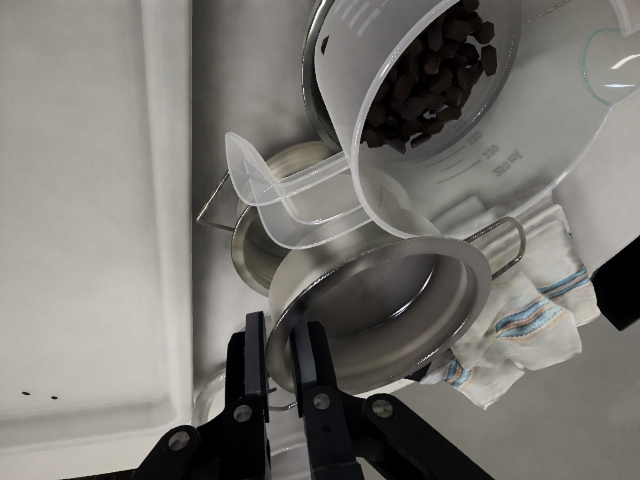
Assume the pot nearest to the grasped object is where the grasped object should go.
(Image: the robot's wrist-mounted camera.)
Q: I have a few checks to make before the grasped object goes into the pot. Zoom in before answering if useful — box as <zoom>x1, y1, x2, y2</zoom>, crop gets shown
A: <zoom>140, 110, 510, 480</zoom>
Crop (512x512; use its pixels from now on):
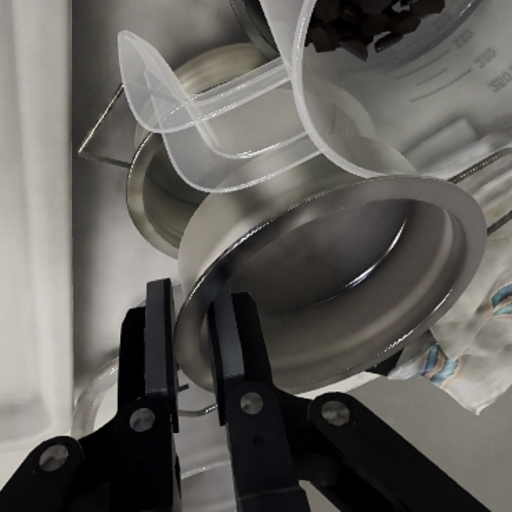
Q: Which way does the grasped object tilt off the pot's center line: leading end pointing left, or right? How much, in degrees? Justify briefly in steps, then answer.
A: Leading end at (300,235)
30 mm back along its center line: (338,307)
If it were straight, that would be at (331,310)
The difference has a component of 8.4 px right
At about 3.39 px/mm, that's 8.4 / 3.39 = 2.5 mm
Its tail end leans asin(2.5 / 30) = 5° that way, so its leading end points left
Answer: left, 5 deg
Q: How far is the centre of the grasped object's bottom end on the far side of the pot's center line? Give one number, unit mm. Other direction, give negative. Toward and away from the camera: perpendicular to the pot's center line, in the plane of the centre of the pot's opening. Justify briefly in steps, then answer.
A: Leading end at (300,235), pot at (257,187)
Gap along the axis ≈ 30.5 mm
Pushed straight in, it lands at (275,175)
Its miss has a component of 3.9 px toward the camera
Scale that way ≈ 1.83 px/mm
Offset = 3.9 / 1.83 = 2.1 mm
Answer: -2.1
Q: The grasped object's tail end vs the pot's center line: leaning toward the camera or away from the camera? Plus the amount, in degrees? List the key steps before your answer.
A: If it were straight, the grasped object would be seen about 53° from end-on
It's seen about 52° from end-on
Its tail end leans 53 - 52 = 1° toward the camera, so its leading end points away from the camera
Answer: toward, 1 deg
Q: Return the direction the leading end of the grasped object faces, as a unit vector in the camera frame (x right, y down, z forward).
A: [-0.31, -0.63, 0.72]
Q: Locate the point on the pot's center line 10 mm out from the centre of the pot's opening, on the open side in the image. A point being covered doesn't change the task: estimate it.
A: (264,205)
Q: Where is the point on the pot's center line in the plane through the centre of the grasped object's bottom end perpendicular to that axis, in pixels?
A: (279,247)
